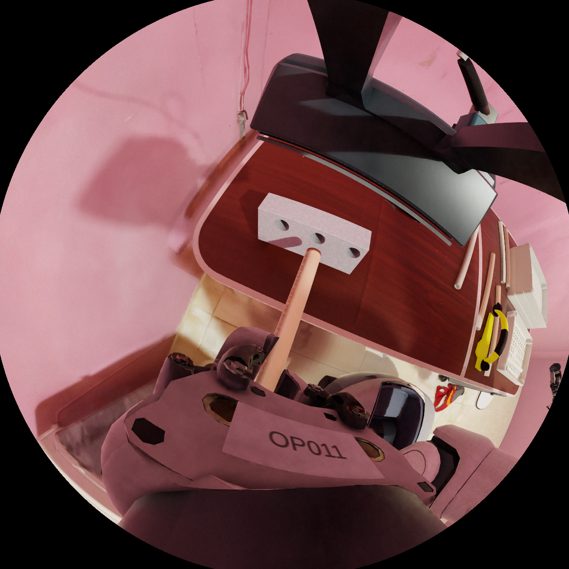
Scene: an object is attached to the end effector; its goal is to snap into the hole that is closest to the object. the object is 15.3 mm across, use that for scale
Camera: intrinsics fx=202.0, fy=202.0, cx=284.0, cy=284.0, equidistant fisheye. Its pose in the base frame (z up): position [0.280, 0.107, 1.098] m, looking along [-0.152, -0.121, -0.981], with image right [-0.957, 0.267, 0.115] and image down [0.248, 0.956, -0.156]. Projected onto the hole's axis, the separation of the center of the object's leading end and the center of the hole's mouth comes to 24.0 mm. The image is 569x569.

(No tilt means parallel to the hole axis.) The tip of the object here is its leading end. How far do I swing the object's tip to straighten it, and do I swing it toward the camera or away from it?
6°, toward the camera
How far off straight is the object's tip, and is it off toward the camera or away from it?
6°, away from the camera
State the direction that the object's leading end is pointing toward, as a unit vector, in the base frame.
[-0.59, -0.73, -0.34]
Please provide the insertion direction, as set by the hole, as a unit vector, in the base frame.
[-0.61, -0.75, -0.25]
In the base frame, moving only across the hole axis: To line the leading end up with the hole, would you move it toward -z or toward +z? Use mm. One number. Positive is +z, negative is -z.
-5.2
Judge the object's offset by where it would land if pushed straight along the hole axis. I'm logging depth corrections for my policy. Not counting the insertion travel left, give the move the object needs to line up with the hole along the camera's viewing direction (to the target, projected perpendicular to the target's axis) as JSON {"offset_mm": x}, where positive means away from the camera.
{"offset_mm": 5.2}
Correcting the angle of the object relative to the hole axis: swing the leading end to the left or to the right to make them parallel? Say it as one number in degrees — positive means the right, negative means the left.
1
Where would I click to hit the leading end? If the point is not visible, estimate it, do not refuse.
[313, 253]
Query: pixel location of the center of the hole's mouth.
[317, 238]
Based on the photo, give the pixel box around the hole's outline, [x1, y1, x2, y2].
[309, 232, 325, 243]
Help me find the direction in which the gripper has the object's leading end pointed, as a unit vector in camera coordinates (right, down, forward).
[0.33, -0.79, 0.52]
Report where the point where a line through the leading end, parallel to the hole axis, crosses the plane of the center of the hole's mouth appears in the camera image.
[319, 236]
